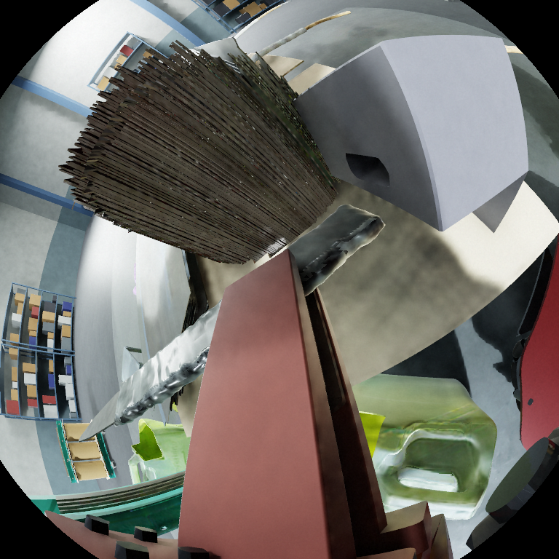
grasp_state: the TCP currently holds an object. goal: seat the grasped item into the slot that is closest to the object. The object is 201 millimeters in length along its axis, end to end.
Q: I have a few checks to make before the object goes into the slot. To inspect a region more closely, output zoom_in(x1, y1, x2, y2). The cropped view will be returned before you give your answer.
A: zoom_in(130, 70, 470, 410)
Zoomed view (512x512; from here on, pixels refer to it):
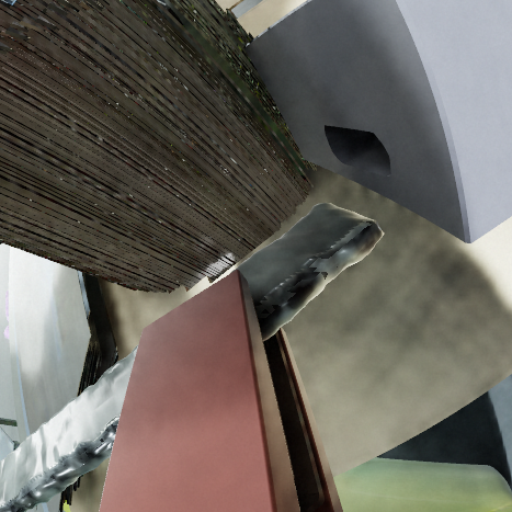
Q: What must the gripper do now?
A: Swing the object's back end 7 degrees toward the top of the picture and 7 degrees to the far side, pivoting on its leading end. Move the object 11.9 mm toward the top of the picture and 11.9 mm to the near side. Then push it straight in.
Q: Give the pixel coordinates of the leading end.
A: [354, 216]
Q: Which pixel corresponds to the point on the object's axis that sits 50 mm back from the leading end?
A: [173, 358]
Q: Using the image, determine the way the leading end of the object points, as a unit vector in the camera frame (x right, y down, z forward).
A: [0.79, -0.62, -0.06]
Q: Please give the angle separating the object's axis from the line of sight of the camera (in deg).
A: 67 degrees
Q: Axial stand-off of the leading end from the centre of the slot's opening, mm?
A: 3.2 mm
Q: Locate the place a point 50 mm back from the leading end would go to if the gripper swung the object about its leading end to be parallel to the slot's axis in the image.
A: [161, 328]
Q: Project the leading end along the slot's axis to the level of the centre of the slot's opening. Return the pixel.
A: [366, 210]
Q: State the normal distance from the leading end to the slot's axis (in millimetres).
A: 16.8 mm
